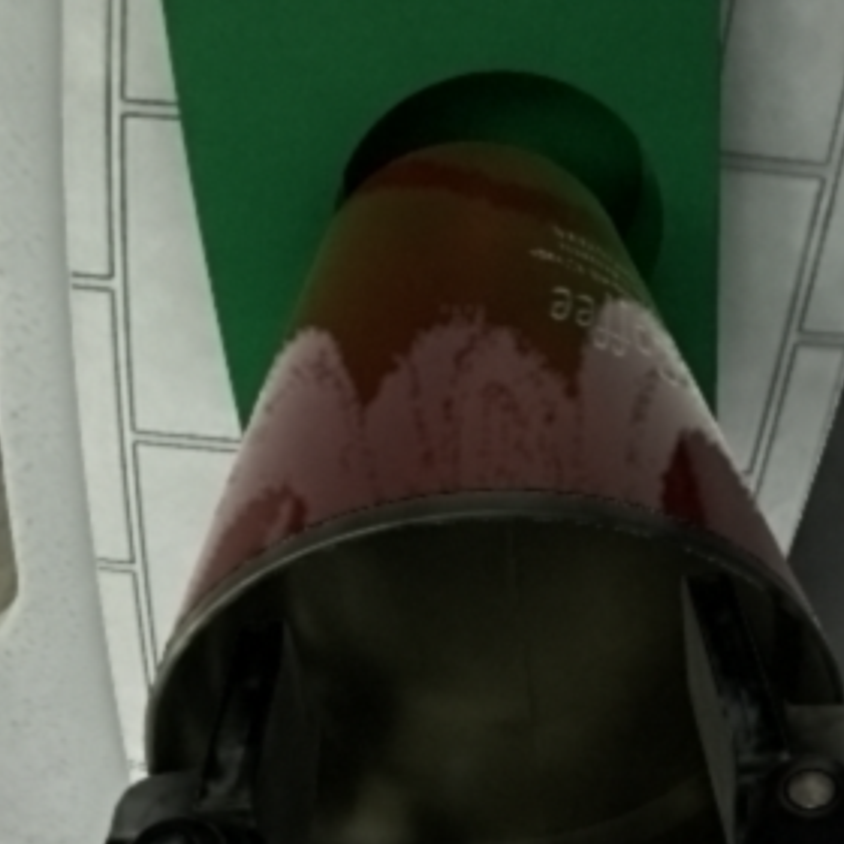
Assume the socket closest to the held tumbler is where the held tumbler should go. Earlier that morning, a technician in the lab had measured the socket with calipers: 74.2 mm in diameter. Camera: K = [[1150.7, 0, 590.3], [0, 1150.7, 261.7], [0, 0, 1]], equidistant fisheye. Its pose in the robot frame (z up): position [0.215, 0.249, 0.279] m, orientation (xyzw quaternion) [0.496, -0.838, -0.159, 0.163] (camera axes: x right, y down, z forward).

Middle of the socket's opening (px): (499, 230)
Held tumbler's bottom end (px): (471, 285)
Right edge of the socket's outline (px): (663, 218)
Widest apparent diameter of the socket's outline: 330 px
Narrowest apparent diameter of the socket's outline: 301 px
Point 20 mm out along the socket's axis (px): (503, 269)
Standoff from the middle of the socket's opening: 3.5 mm
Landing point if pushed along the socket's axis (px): (470, 279)

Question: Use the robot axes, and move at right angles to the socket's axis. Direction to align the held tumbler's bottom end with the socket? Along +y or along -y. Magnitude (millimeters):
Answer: -y, 11.4 mm

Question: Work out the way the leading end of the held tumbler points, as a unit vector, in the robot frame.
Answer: [-0.02, 0.00, -1.00]

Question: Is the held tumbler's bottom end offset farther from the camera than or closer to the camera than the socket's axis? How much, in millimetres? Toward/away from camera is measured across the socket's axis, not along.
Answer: Farther, 11.4 mm

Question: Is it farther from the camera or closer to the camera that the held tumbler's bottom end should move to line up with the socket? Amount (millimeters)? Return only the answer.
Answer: Closer, 11.4 mm

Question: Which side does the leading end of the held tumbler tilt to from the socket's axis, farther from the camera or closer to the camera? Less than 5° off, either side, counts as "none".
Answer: none

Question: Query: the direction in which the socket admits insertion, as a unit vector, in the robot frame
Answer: [0.00, 0.00, -1.00]
